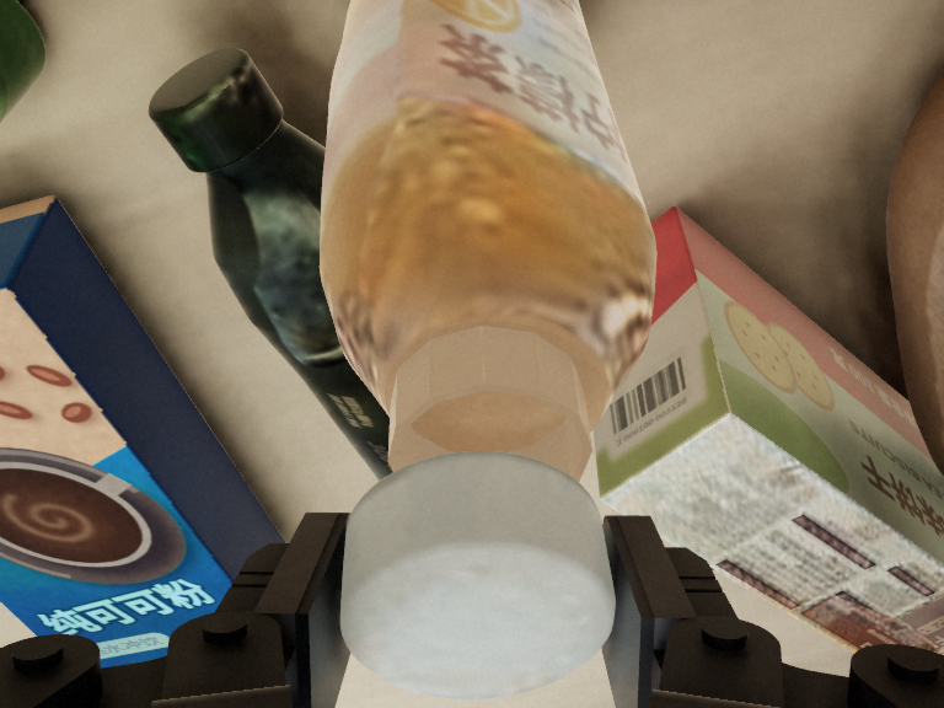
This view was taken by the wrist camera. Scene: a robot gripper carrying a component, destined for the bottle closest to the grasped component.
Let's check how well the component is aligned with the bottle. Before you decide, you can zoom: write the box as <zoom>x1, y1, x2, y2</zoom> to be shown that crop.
<zoom>230, 258, 680, 708</zoom>
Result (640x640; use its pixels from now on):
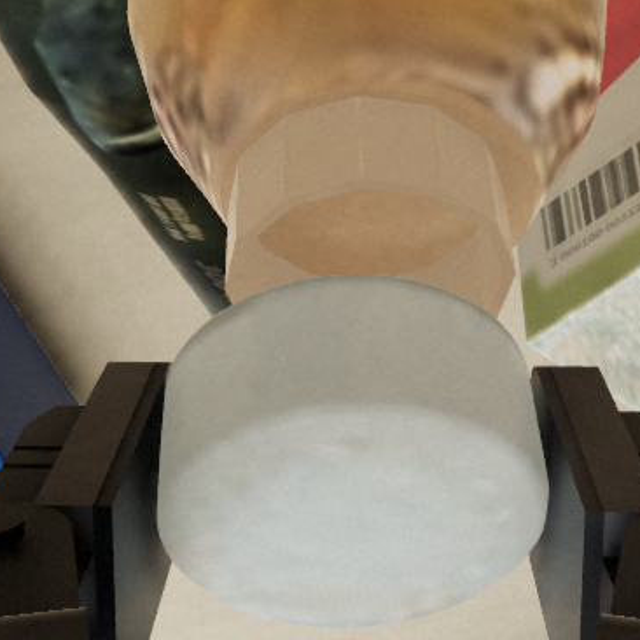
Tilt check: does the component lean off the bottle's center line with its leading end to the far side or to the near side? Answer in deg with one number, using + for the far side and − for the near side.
0.9
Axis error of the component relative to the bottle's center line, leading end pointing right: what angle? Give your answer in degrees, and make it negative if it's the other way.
-1.7
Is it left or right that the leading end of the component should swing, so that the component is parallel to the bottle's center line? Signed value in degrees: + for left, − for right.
-1.7
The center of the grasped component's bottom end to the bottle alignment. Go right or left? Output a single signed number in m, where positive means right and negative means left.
0.0030
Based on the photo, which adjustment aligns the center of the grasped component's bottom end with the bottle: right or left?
right
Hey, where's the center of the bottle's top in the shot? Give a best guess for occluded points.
(370, 283)
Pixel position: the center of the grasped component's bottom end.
(346, 394)
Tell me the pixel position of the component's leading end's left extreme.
(163, 403)
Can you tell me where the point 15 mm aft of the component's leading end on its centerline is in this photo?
(353, 515)
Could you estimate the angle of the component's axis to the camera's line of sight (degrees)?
52.0°
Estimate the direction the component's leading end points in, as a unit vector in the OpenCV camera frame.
[-0.05, -0.66, 0.75]
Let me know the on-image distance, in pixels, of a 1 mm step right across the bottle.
8.7
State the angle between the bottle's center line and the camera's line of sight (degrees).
48.6°
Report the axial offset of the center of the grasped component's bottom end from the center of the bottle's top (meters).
0.0153 m
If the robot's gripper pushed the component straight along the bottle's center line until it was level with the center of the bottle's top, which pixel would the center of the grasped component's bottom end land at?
(344, 285)
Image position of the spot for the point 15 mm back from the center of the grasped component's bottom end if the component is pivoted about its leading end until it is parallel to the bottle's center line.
(349, 516)
